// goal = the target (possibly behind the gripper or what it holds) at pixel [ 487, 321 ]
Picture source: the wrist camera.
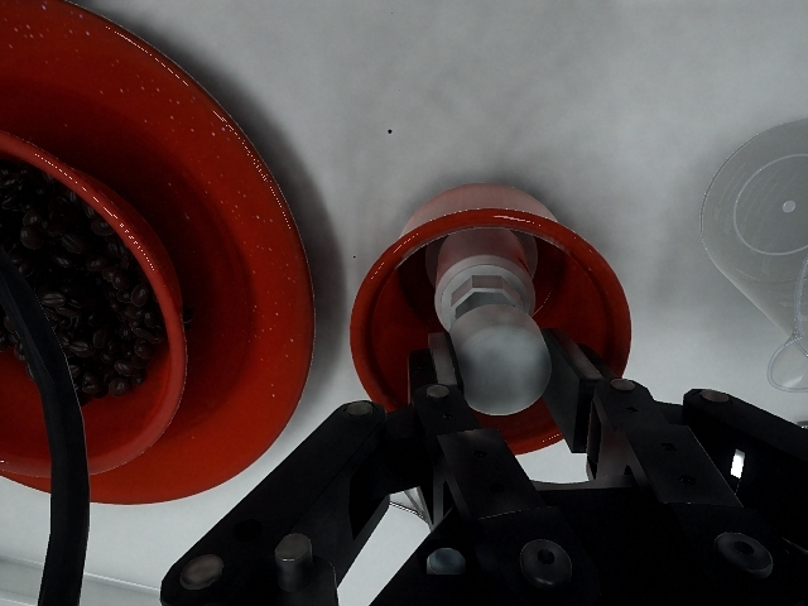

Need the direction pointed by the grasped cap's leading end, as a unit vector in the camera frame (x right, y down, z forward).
[-0.03, -0.35, 0.94]
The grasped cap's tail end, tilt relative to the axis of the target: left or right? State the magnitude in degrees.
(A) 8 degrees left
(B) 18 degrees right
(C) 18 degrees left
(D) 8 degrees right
D
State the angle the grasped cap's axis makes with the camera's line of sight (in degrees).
28 degrees
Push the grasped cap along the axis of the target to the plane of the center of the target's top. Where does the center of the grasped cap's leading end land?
(490, 327)
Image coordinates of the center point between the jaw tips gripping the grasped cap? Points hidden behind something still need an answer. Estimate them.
(491, 359)
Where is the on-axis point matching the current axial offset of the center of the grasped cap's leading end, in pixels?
(489, 344)
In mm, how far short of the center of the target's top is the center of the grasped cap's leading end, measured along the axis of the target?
16.9 mm
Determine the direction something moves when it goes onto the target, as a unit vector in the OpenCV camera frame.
[0.10, -0.40, 0.91]
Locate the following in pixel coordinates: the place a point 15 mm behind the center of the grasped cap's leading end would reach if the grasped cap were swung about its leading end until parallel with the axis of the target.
(495, 375)
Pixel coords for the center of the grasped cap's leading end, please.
(492, 351)
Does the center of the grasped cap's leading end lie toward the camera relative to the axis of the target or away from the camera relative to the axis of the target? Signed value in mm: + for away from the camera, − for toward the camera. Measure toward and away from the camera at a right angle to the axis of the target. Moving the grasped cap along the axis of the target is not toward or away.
2.4
